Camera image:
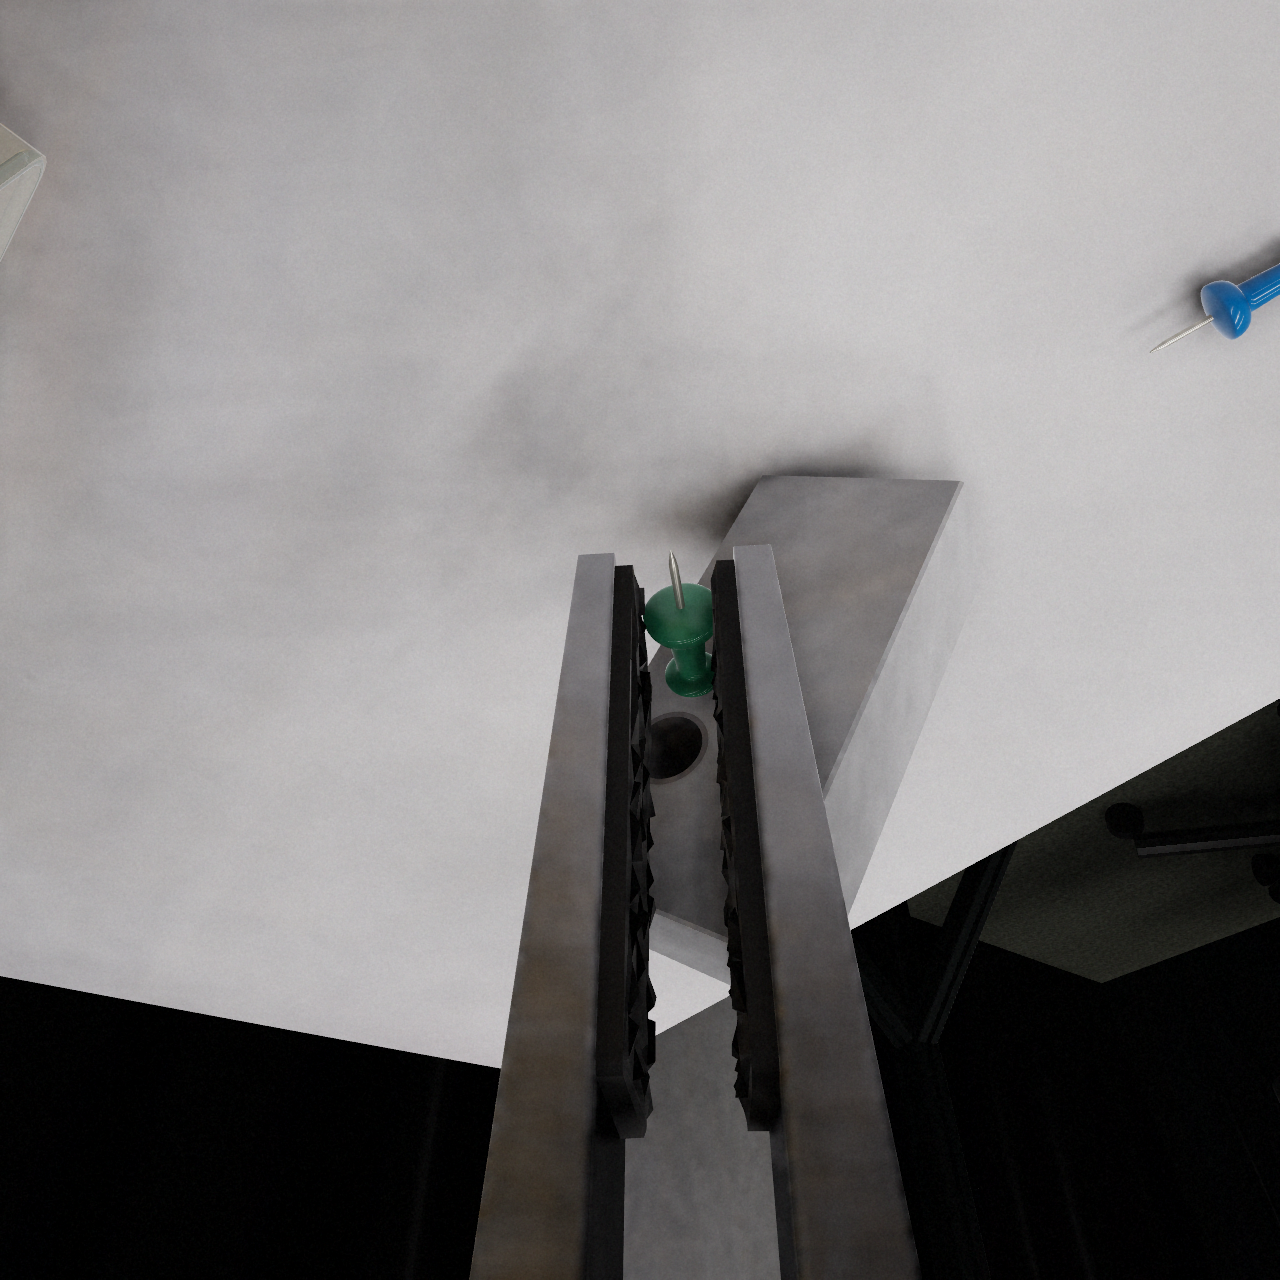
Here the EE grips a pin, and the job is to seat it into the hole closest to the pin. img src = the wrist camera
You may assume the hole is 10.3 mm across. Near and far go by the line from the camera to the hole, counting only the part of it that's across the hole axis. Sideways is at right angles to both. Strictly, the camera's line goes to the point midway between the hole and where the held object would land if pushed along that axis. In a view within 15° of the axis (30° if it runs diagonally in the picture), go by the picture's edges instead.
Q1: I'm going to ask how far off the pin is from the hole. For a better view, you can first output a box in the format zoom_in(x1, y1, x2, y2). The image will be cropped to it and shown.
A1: zoom_in(490, 440, 940, 890)
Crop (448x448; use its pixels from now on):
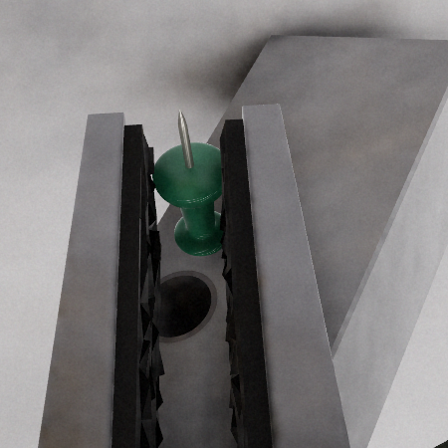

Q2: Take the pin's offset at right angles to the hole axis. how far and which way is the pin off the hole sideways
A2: 8 mm right

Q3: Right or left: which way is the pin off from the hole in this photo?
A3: It's off to the right.

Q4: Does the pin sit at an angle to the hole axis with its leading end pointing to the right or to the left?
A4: Left

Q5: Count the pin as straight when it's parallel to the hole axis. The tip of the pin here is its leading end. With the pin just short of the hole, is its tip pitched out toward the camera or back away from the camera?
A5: Back away from the camera

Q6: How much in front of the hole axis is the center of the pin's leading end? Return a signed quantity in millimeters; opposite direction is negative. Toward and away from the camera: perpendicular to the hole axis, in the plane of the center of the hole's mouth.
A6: 5
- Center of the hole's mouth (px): (176, 305)
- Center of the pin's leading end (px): (202, 234)
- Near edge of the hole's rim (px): (191, 330)
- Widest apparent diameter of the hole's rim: 73 px
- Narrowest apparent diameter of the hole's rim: 55 px
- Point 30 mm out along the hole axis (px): (83, 166)
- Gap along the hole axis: 15 mm
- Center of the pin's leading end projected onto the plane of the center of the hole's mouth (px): (239, 299)
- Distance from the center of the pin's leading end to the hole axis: 9 mm
